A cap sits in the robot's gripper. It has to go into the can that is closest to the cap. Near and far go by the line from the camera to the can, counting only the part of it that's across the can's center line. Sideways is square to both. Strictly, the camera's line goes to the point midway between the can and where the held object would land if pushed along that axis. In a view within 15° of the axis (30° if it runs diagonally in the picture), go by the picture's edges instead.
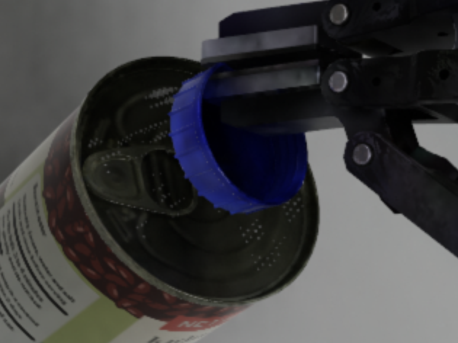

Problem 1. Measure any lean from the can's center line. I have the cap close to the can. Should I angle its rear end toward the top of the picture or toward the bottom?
Top
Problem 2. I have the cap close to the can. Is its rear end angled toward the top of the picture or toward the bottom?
Bottom
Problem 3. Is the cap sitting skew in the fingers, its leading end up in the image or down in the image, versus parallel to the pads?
down
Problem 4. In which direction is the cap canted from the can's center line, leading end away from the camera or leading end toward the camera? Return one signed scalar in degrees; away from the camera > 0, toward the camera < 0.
-5.6
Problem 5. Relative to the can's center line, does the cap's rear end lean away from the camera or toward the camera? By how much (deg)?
5.6 degrees away
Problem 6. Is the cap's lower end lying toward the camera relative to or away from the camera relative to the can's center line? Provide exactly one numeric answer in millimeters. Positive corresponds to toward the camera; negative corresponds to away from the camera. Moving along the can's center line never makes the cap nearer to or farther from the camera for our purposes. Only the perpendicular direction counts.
+1.3
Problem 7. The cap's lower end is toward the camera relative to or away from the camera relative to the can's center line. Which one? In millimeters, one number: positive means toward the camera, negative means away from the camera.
+1.3
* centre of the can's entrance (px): [206, 176]
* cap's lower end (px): [223, 144]
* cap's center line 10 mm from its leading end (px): [251, 134]
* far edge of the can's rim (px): [278, 117]
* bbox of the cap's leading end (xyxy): [167, 75, 275, 214]
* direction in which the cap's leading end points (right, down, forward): [-0.84, 0.24, 0.48]
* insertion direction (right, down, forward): [-0.69, 0.37, 0.62]
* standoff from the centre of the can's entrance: 15.3 mm
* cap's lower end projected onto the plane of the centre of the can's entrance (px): [194, 168]
